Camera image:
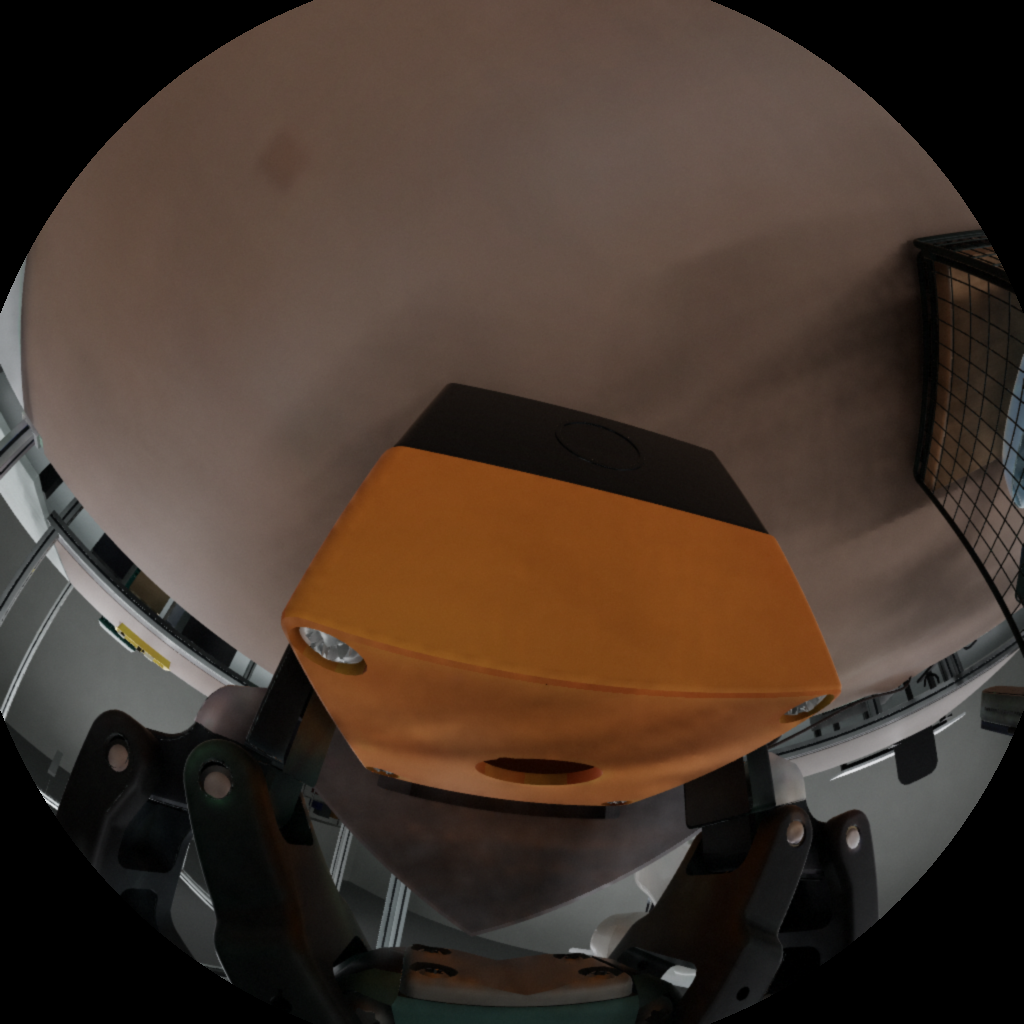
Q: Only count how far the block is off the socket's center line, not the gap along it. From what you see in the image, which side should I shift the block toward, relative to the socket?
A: The left

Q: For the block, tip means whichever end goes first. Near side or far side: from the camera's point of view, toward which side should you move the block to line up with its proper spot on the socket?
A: Far side

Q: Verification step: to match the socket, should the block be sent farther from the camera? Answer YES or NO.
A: YES

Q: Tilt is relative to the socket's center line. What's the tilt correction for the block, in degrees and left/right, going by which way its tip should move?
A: 16.3° right

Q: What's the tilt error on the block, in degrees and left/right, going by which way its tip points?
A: 16.3° left
